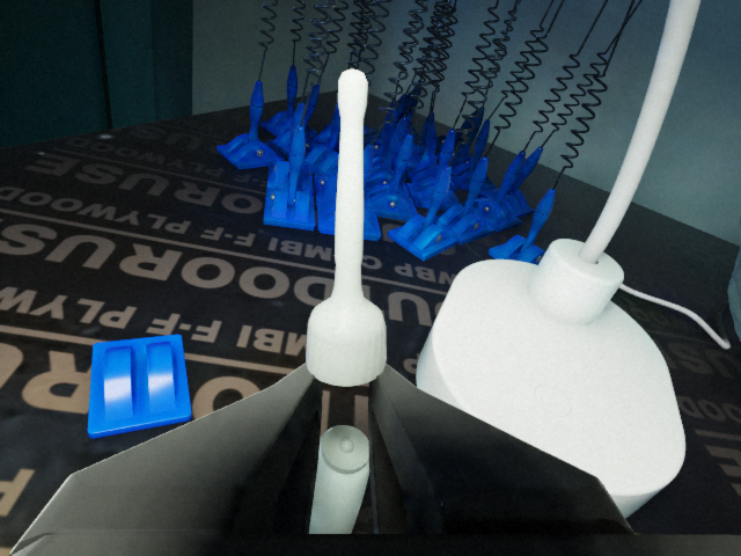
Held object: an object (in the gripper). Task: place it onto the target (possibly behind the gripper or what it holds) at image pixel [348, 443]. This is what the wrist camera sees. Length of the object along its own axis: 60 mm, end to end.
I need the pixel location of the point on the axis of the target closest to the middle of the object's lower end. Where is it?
(376, 364)

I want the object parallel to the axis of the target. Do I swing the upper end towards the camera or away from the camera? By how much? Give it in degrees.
Towards, 10°

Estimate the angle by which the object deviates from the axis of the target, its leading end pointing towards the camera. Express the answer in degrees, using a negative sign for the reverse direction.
10

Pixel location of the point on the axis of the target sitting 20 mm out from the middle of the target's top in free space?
(364, 397)

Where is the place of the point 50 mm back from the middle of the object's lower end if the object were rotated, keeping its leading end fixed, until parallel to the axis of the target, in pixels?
(408, 156)

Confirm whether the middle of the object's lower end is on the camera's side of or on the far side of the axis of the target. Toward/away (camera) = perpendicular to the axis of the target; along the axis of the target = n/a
Camera's side

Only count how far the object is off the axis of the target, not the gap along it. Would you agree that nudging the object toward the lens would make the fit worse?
Yes

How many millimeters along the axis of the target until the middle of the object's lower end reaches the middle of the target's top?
32.1 mm

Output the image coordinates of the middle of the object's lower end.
(345, 362)

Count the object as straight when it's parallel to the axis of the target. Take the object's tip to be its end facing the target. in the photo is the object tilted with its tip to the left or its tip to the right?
right

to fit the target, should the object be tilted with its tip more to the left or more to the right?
left

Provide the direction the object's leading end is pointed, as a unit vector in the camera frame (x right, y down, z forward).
[-0.04, 0.91, 0.41]

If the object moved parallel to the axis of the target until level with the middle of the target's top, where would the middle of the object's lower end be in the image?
(321, 442)

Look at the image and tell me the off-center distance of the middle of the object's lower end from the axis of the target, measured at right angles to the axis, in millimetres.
7.3 mm
